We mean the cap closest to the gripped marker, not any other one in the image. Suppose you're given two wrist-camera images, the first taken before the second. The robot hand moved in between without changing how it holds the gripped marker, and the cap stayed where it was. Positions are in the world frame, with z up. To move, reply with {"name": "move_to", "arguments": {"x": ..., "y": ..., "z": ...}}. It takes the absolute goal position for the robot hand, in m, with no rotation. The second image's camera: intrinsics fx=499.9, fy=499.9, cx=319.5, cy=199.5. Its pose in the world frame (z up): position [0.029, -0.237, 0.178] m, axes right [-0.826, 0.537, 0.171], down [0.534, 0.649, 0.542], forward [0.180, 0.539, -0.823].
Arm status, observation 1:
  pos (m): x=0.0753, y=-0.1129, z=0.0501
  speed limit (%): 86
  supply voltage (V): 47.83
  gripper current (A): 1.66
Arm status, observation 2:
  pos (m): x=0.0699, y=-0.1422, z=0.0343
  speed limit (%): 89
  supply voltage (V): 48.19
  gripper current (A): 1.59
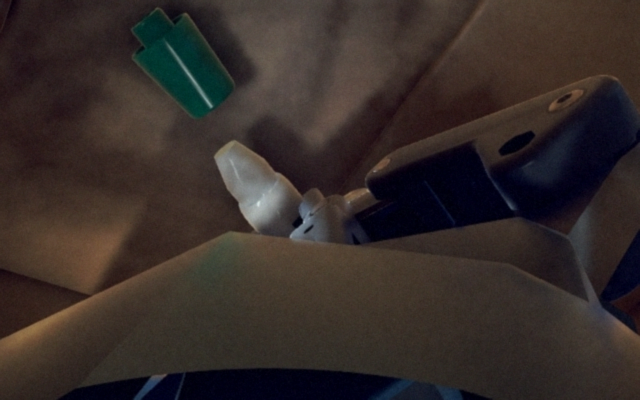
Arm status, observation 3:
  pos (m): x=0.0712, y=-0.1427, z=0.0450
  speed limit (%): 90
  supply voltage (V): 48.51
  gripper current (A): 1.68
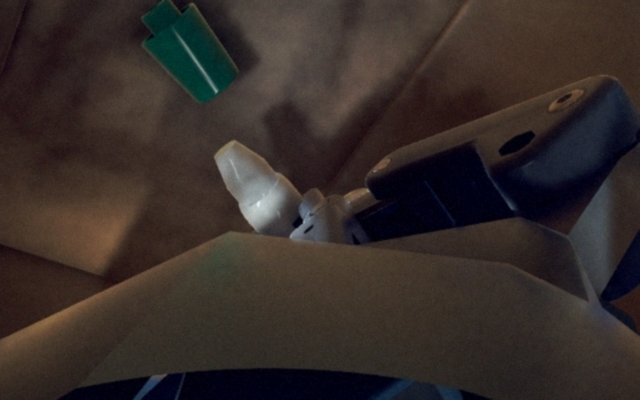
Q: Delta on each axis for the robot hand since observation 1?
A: x=-0.0041, y=-0.0298, z=-0.0051
